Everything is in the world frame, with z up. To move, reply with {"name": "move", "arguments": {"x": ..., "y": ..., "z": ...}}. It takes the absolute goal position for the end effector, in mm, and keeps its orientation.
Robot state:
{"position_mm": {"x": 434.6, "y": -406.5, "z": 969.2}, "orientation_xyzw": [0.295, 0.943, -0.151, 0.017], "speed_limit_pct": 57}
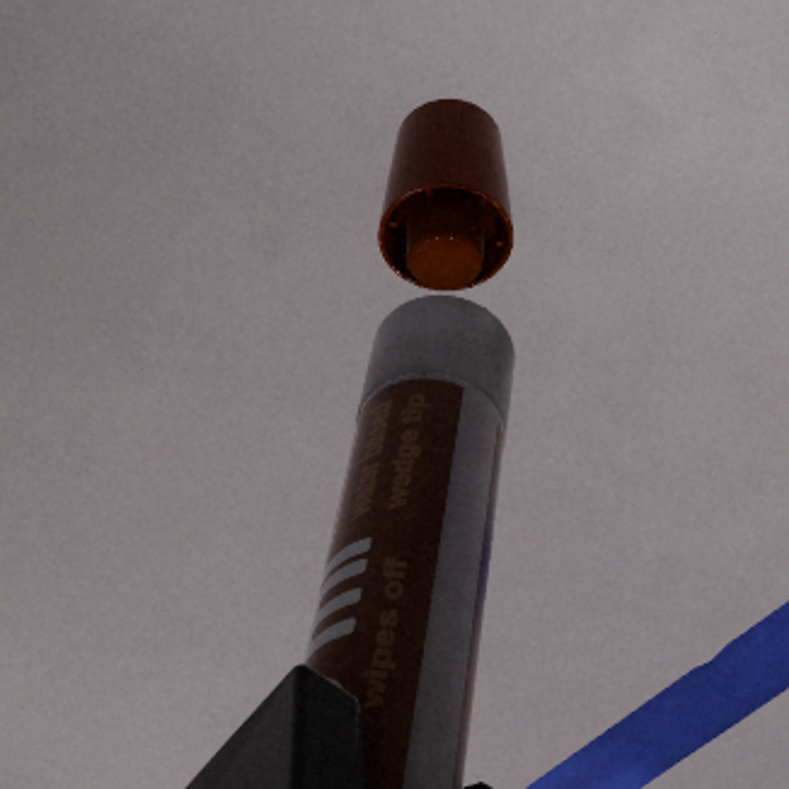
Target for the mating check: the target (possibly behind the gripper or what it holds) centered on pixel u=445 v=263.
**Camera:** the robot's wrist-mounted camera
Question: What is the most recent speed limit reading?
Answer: 57%

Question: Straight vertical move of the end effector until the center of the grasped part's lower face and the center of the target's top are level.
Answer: {"name": "move", "arguments": {"x": 434.6, "y": -406.5, "z": 947.6}}
